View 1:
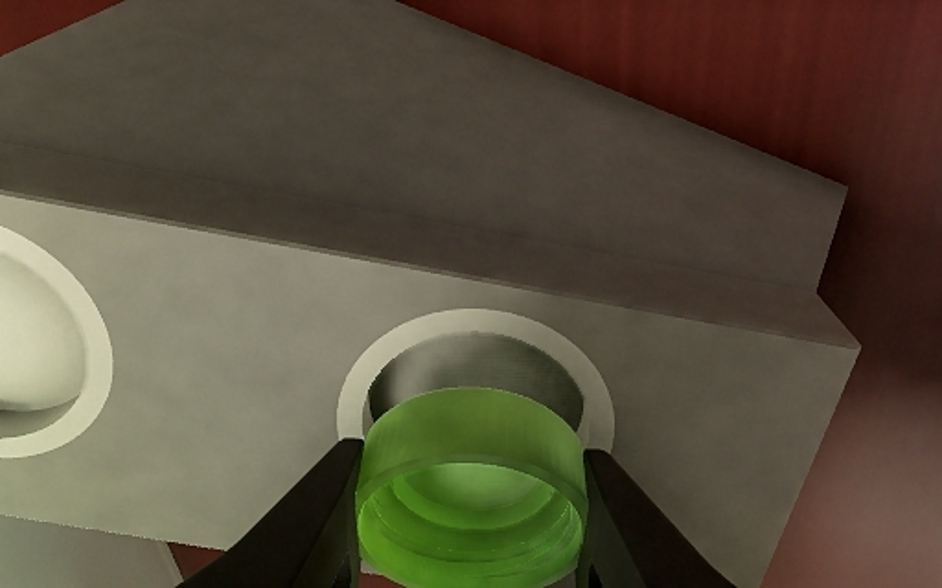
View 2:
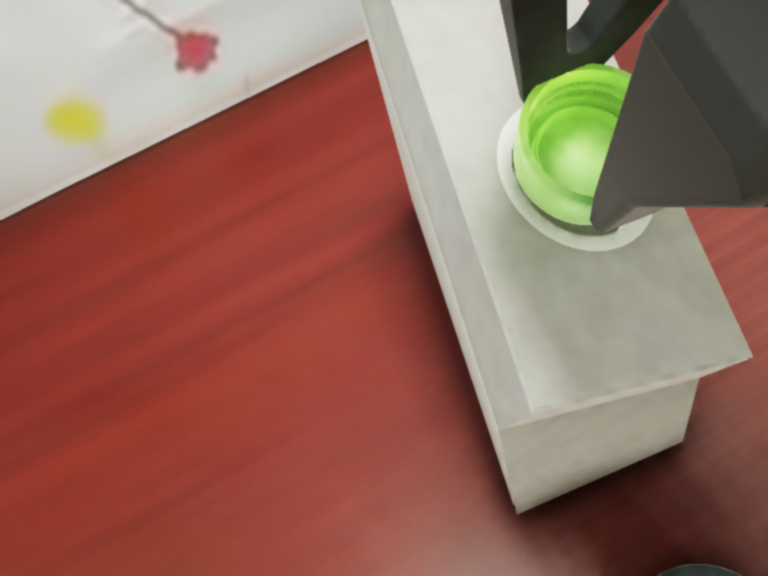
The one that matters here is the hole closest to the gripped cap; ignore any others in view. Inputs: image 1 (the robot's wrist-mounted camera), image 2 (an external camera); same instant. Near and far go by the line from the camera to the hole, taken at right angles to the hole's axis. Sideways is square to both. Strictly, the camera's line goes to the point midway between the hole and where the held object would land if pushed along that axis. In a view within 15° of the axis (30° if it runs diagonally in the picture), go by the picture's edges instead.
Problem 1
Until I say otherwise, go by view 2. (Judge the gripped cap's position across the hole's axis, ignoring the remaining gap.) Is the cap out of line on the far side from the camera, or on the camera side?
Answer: On the camera side, 1.4 mm.
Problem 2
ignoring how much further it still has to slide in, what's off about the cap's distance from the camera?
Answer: it's too close
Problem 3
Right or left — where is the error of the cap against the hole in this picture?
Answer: Left
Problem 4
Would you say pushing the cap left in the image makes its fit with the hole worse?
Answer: Yes
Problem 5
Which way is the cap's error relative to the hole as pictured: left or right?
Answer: Left
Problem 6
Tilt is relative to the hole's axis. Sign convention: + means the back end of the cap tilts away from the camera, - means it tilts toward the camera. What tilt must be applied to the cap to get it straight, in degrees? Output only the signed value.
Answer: +13
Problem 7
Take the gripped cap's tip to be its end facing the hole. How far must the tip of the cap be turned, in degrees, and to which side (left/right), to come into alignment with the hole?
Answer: 6 degrees, left
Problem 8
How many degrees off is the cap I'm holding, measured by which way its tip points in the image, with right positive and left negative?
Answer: 6°
